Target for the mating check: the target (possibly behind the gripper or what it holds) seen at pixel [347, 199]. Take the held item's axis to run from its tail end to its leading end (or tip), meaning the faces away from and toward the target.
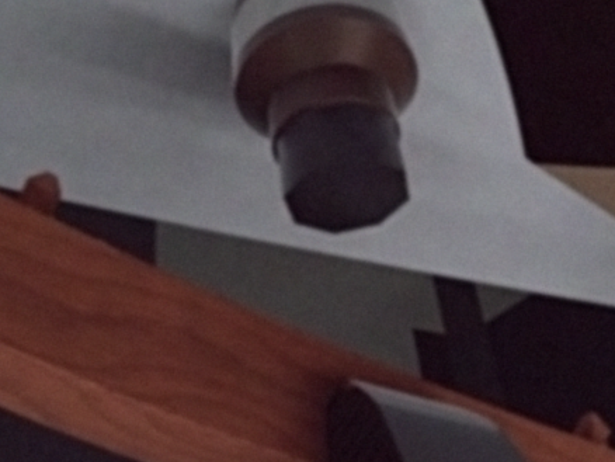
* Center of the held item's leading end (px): (369, 325)
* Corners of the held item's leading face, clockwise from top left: (46, 167), (597, 413), (585, 420), (40, 183)
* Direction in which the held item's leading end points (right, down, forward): [0.04, -0.69, 0.73]
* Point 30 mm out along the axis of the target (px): (366, 310)
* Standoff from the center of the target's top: 35.5 mm
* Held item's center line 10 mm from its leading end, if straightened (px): (377, 369)
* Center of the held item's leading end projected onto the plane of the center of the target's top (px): (346, 191)
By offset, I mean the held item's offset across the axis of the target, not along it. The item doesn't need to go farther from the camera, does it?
Yes, it does.
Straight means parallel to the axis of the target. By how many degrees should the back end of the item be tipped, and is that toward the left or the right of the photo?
9°, toward the right.
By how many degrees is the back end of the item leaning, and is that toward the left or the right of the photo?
9°, toward the left.
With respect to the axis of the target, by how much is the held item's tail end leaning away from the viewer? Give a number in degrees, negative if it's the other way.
-14
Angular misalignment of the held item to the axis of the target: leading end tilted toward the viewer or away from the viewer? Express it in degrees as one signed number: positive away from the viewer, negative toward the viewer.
14
